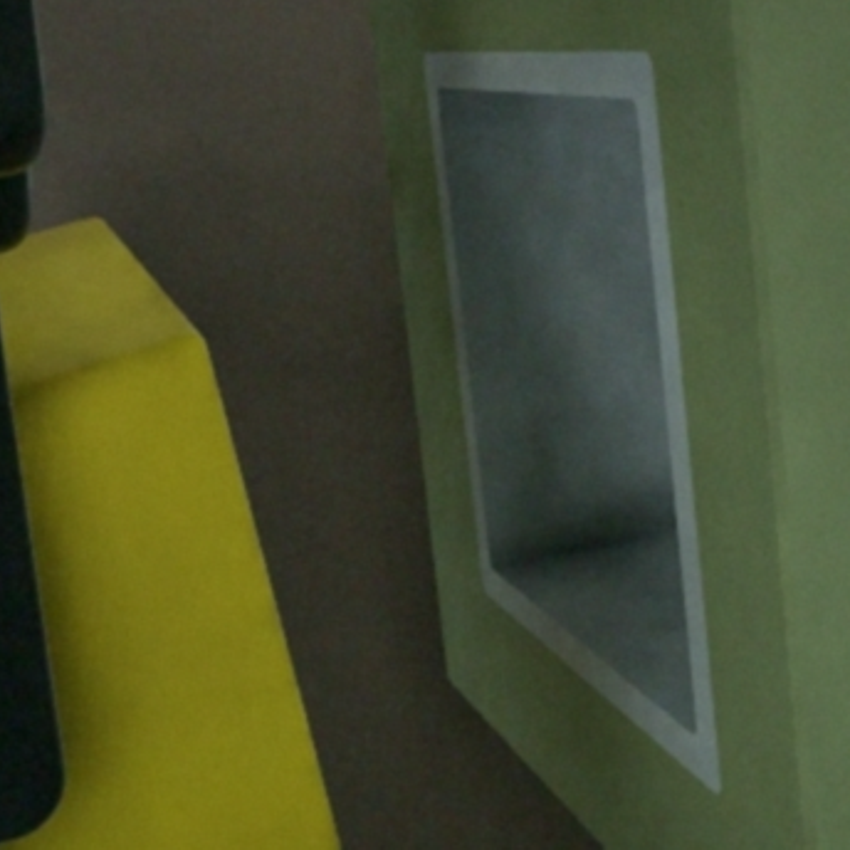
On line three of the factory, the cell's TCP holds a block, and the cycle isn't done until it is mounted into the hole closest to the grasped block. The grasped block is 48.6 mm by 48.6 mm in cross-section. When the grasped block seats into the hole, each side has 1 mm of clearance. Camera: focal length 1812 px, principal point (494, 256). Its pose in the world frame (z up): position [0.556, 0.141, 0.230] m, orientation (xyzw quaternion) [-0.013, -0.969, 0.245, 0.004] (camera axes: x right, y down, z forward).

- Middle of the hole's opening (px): (551, 373)
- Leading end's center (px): (220, 536)
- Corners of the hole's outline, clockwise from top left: (436, 87), (636, 99), (698, 739), (490, 568)
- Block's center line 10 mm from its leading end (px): (103, 575)
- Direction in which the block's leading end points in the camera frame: [0.92, -0.28, 0.28]
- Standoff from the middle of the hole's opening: 31.8 mm
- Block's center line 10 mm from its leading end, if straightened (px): (99, 560)
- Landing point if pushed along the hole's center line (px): (572, 466)
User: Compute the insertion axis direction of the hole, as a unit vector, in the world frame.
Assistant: [-0.95, -0.25, -0.20]
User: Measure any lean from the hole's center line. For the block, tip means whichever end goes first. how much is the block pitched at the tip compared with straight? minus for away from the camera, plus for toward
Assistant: +2.0°
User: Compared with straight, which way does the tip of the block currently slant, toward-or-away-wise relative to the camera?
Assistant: Toward the camera
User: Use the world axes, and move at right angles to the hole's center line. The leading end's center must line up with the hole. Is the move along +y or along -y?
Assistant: -y
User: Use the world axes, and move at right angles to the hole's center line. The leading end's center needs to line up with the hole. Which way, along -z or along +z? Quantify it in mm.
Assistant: +z, 2.4 mm
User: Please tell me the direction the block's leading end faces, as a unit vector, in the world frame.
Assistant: [-0.93, -0.36, -0.11]
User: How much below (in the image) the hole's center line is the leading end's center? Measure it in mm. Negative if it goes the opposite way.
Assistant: 8.5
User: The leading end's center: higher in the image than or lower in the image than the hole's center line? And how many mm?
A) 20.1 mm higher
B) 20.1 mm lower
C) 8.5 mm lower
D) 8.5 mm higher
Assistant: C
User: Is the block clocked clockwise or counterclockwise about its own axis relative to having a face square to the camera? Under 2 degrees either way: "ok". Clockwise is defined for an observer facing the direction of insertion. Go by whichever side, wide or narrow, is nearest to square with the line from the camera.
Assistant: Clockwise
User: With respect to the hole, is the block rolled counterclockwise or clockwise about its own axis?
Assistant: Clockwise
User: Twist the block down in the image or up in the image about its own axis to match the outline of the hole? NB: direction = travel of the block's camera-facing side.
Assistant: Up
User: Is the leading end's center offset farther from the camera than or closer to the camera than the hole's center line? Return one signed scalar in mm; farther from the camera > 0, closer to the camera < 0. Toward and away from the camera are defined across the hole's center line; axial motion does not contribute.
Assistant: -0.9
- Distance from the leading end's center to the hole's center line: 8.5 mm
